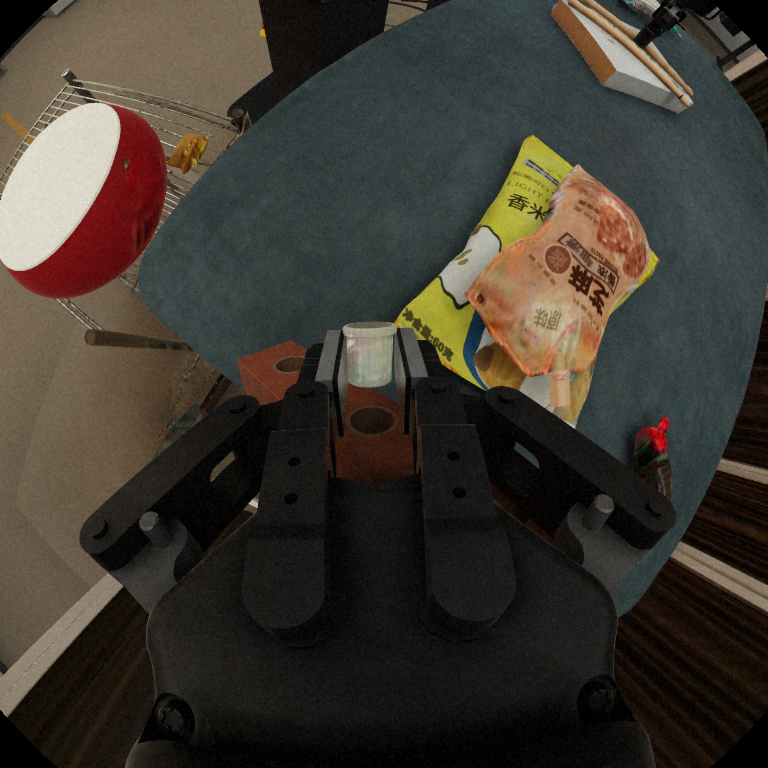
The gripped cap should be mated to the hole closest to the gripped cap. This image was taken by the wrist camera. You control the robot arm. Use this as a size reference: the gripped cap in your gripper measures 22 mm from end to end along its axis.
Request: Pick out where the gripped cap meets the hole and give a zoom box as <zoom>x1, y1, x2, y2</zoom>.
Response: <zoom>300, 310, 480, 490</zoom>
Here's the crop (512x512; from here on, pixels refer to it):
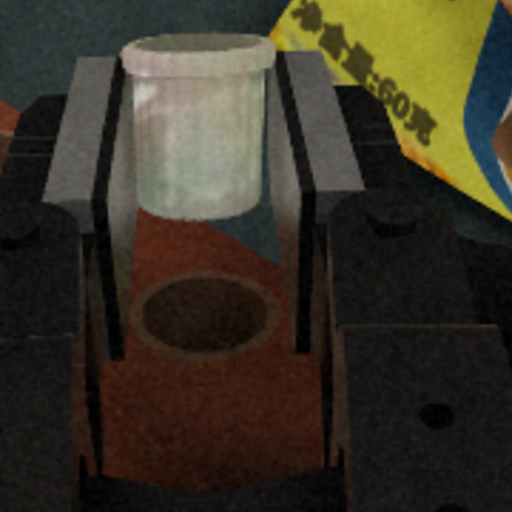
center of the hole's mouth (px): (204, 312)
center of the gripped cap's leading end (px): (199, 206)
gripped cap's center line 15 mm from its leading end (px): (195, 97)
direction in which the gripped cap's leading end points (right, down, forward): [0.02, 0.95, 0.30]
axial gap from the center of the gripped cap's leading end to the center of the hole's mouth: 18 mm
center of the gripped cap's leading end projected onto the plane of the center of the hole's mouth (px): (203, 311)
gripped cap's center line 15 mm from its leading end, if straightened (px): (194, 105)
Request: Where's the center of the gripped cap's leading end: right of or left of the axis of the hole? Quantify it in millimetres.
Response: 0 mm
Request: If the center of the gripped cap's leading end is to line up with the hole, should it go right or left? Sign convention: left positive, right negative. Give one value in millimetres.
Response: 0
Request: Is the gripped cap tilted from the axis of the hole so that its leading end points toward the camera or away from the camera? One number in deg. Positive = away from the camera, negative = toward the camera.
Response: -13
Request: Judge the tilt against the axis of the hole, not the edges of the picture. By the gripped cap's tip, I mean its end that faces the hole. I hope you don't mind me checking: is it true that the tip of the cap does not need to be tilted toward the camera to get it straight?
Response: Yes
